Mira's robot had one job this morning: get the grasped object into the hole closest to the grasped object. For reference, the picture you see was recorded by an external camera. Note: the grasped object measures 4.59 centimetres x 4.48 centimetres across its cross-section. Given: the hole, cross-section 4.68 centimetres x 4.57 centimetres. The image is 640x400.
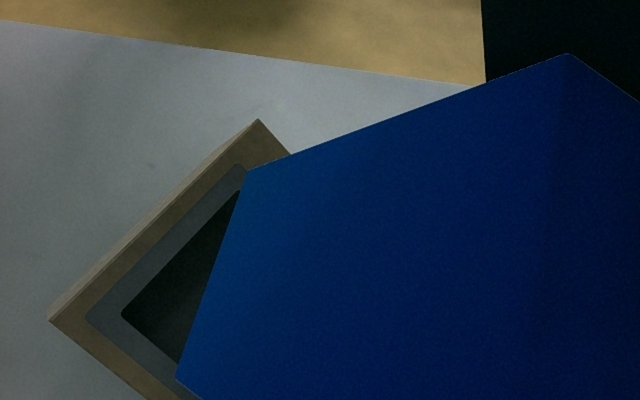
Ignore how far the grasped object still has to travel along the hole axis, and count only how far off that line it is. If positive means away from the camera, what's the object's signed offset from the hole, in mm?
+1 mm
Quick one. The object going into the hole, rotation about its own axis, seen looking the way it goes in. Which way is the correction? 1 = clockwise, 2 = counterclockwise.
1
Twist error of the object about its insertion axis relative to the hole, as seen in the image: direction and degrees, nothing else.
counterclockwise 23°
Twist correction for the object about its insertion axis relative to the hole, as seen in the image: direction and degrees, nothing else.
clockwise 23°
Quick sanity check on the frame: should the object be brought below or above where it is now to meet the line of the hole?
Below
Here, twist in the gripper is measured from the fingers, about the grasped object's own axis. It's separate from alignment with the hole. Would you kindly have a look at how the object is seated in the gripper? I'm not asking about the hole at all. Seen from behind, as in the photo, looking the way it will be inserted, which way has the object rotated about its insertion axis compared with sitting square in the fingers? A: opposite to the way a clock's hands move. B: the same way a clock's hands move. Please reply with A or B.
A
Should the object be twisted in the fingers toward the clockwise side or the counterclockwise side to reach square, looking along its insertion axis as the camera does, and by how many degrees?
the clockwise side, 10 degrees
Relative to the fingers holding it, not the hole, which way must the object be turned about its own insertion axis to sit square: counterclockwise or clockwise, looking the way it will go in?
Clockwise
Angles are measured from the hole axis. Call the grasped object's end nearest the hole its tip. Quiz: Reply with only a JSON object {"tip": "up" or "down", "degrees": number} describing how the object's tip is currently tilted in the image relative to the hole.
{"tip": "up", "degrees": 2}
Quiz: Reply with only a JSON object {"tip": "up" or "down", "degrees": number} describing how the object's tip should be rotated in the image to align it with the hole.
{"tip": "down", "degrees": 2}
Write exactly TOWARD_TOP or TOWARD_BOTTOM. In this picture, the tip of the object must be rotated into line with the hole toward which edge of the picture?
TOWARD_BOTTOM
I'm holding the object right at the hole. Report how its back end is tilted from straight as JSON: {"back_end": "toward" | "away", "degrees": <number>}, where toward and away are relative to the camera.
{"back_end": "away", "degrees": 3}
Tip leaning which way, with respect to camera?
Toward the camera.
